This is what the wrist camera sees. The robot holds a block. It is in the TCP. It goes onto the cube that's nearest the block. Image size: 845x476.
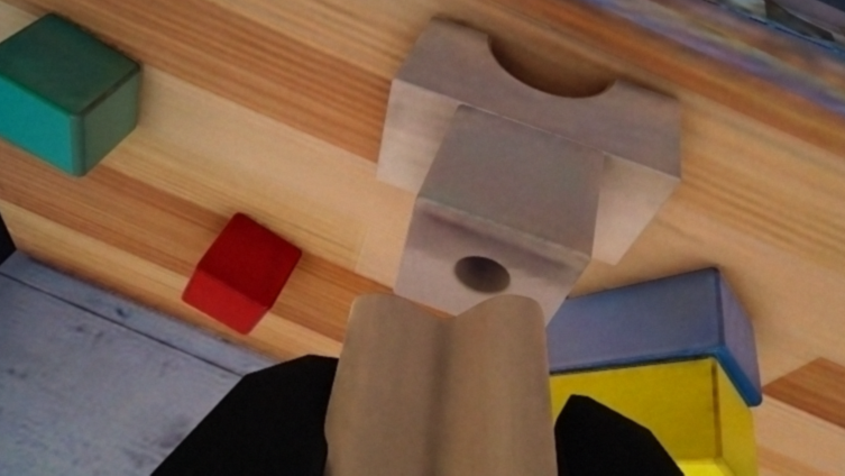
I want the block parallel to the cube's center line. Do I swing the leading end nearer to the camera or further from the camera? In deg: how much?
6° nearer

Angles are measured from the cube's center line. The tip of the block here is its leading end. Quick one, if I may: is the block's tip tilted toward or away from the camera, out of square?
Away

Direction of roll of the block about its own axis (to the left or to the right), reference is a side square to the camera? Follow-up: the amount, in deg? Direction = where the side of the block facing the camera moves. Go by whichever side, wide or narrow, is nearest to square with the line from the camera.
6° left

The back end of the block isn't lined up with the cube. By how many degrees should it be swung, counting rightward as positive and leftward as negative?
-11°

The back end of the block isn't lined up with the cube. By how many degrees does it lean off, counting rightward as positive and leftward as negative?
+11°

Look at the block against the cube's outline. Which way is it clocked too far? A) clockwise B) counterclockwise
B

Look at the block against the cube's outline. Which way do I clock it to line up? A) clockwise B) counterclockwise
A

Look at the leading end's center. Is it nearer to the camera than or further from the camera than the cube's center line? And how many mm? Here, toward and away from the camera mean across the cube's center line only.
14 mm nearer

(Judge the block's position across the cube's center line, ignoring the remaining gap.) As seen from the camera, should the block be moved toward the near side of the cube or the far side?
far
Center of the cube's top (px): [480, 279]
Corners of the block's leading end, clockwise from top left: [346, 290], [547, 291], [538, 401], [377, 396]
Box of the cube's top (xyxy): [390, 196, 595, 347]
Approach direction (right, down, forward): [0.29, -0.71, 0.65]
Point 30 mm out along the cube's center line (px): [434, 437]
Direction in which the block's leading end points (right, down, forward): [0.09, -0.68, 0.72]
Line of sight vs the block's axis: 55°
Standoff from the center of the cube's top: 24 mm
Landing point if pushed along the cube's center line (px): [489, 227]
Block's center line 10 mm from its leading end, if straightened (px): [429, 420]
